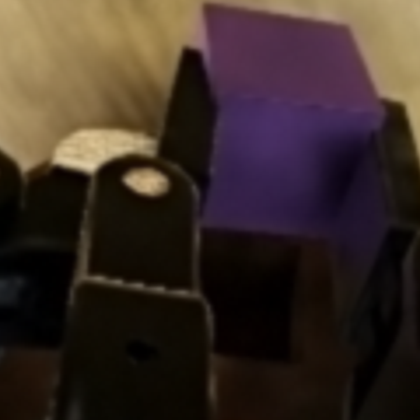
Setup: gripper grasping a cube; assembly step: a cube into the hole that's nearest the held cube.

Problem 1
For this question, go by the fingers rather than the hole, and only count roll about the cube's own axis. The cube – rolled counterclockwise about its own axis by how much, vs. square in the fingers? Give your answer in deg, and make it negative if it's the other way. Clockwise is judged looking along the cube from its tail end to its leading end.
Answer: +11
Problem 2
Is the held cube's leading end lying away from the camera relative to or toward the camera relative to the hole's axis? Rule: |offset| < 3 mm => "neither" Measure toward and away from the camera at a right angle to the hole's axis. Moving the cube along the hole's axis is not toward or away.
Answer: Away
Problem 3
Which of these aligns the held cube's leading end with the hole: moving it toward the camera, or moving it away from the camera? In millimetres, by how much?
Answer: Toward, 13 mm
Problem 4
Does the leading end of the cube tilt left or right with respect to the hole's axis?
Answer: Left
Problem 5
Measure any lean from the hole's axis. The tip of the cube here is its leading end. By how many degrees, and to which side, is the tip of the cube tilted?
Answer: 7° to the left
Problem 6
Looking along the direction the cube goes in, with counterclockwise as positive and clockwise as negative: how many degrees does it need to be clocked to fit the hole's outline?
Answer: -10°
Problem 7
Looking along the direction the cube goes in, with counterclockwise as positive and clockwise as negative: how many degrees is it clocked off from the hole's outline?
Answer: 10°
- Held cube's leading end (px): (249, 180)
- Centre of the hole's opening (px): (221, 291)
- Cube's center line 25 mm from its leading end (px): (289, 57)
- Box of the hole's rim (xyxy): [127, 226, 304, 363]
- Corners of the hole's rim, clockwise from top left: (150, 226), (303, 245), (304, 363), (127, 342)
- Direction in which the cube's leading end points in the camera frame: [-0.25, 0.84, 0.48]
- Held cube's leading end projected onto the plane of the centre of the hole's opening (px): (239, 240)
